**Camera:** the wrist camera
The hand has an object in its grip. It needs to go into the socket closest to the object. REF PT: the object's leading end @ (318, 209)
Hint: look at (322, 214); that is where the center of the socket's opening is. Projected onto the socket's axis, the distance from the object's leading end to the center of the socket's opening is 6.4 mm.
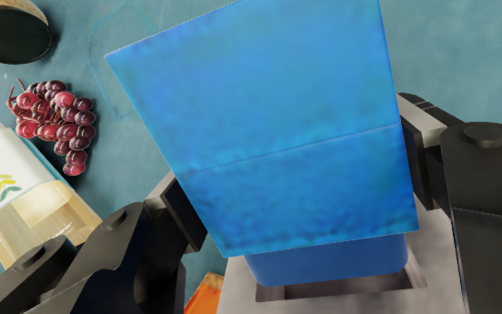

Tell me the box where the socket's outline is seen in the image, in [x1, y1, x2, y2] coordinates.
[254, 156, 429, 302]
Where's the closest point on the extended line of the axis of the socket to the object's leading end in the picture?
(319, 206)
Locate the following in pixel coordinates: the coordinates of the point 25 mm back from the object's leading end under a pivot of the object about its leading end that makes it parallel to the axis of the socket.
(305, 174)
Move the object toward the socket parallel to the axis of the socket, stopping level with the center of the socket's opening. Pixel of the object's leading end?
(321, 216)
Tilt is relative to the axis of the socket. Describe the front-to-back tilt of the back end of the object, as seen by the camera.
Leaning away from the camera
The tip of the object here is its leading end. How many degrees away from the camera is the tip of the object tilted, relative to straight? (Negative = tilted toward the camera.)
-7°
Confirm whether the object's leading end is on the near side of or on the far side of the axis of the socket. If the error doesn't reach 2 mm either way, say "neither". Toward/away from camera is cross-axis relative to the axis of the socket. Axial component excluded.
neither
